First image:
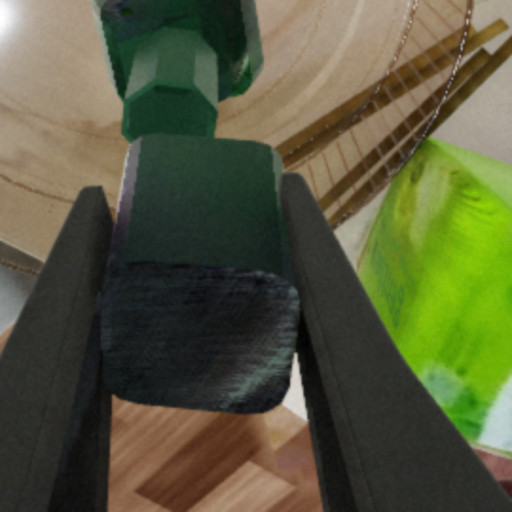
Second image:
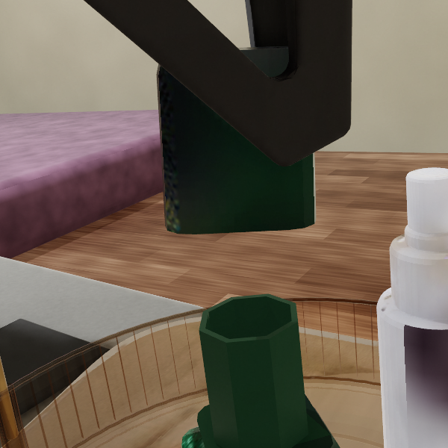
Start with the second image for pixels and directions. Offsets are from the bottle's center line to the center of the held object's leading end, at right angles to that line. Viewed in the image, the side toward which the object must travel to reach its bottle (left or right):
Left
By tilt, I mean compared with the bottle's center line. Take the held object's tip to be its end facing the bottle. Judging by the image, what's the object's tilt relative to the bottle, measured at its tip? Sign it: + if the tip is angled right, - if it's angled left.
-4°
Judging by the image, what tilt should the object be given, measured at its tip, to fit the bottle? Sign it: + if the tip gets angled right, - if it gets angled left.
4°
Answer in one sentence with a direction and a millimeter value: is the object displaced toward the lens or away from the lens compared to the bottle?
It is displaced 8 mm toward the lens.
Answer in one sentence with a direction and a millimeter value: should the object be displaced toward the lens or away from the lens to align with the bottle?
It should be displaced 8 mm away from the lens.
